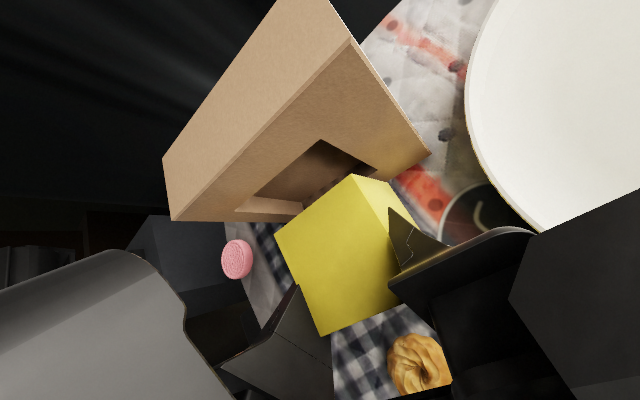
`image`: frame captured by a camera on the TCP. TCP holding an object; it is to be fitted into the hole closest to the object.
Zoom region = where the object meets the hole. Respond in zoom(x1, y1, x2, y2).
zoom(180, 120, 430, 370)
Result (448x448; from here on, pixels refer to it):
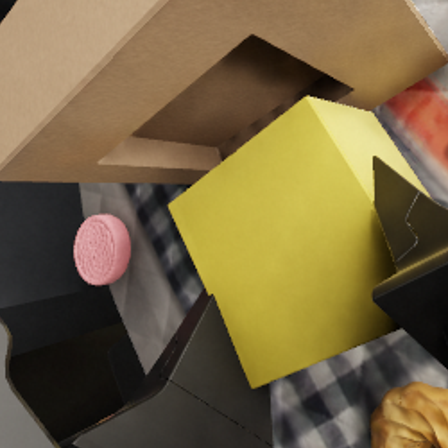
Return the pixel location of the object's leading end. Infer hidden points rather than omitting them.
(277, 154)
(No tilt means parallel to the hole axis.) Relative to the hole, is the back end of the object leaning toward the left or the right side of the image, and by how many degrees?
Toward the right side, 6 degrees
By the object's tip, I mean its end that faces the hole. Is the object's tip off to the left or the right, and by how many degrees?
The left, 6°
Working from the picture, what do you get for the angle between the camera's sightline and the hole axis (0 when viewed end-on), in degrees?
66
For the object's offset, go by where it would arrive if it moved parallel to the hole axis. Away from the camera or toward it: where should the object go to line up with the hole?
Toward it
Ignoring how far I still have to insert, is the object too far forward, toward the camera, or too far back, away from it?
It's too far back.
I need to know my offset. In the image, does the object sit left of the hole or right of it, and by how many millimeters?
Right of it, 8 mm
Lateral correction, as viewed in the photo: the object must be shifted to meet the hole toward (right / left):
Left
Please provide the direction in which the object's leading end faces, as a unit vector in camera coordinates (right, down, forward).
[-0.47, -0.83, 0.30]
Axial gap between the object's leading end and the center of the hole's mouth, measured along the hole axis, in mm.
8 mm
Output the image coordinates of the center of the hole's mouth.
(236, 123)
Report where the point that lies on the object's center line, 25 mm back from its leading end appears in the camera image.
(314, 217)
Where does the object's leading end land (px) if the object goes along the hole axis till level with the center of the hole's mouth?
(269, 135)
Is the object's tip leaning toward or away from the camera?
It's leaning toward the camera.
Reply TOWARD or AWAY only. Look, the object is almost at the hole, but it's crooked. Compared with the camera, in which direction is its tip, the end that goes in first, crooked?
TOWARD
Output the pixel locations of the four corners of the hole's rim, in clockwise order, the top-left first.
(95, 163), (251, 33), (354, 89), (228, 171)
